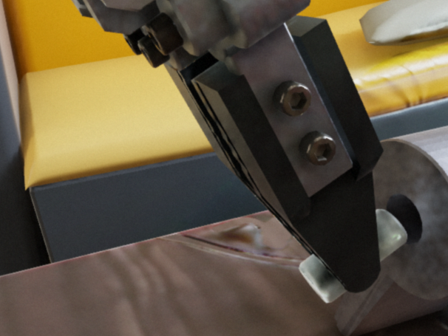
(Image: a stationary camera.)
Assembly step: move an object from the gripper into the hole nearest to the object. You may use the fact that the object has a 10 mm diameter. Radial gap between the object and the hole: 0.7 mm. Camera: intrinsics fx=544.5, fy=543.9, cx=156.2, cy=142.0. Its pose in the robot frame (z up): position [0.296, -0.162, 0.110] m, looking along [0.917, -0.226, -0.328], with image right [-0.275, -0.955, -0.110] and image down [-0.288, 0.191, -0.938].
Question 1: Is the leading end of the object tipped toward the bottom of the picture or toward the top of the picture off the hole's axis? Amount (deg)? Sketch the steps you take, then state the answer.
Leading end at (394, 223)
20 mm back along its center line: (320, 278)
If it were straight, that would be at (312, 244)
The difference has a component of 35.9 px toward the bottom of the picture
At about 4.89 px/mm, that's 35.9 / 4.89 = 7.3 mm
Its tail end leans asin(7.3 / 20) = 21° that way, so its leading end points toward the top of the picture
Answer: up, 21°
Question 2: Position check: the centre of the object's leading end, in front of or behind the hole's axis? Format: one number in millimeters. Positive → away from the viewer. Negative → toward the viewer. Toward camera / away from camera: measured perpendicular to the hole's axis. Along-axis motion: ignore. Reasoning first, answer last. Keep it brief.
Leading end at (394, 223), hole at (403, 219)
Gap along the axis ≈ 2.9 mm
Pushed straight in, it lands at (405, 220)
Its miss has a component of 1.3 px toward the viewer
Scale that way ≈ 2.81 px/mm
Offset = 1.3 / 2.81 = 0.5 mm
Answer: -0.5
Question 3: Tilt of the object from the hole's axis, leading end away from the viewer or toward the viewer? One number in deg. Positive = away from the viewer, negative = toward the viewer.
-17
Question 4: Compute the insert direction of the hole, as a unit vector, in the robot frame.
[0.00, -1.00, 0.00]
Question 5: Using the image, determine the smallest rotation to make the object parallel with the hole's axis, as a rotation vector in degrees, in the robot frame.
[27, 0, 1]
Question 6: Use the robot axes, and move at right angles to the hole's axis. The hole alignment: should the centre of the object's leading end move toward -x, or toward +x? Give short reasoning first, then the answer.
Move toward the bottom of the picture ≈ -0.4 mm, along [-0.56, 0.00, -0.83]
Move away from the viewer ≈ 0.5 mm, along [0.83, 0.00, -0.56]
x: -0.4 × -0.56 + 0.5 × 0.83 = 0.6 mm
Answer: +x
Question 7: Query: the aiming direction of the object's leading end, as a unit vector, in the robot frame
[-0.02, -0.89, 0.46]
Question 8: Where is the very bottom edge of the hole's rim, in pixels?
(413, 244)
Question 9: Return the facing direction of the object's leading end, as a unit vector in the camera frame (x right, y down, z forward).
[0.80, -0.59, 0.03]
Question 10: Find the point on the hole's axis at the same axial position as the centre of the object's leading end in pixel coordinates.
(392, 221)
